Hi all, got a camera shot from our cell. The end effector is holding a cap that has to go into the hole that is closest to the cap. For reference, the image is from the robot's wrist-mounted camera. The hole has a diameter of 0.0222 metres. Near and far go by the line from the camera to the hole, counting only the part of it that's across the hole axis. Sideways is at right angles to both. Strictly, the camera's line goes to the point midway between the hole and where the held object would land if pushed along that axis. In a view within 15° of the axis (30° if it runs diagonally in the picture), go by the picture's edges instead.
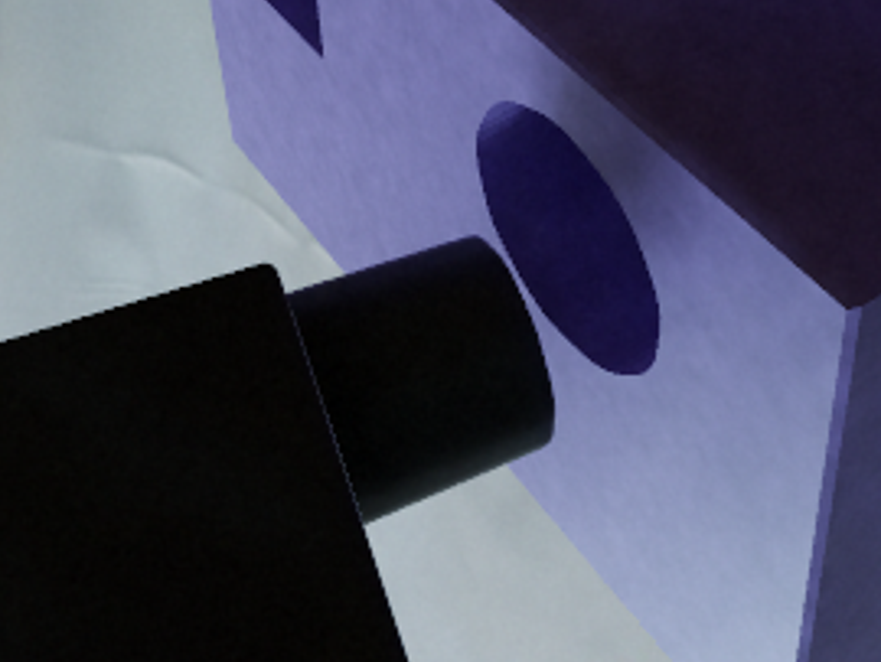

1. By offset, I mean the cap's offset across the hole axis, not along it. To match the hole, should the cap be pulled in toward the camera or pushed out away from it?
Pushed out
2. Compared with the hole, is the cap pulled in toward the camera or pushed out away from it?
Pulled in
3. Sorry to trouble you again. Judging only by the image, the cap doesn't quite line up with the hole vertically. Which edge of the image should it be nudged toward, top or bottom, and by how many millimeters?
Top, 4.2 mm
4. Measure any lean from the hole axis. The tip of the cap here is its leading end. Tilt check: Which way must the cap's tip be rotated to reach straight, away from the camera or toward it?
The tip must be rotated 8° away from the camera.
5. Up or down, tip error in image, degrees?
Down 10°
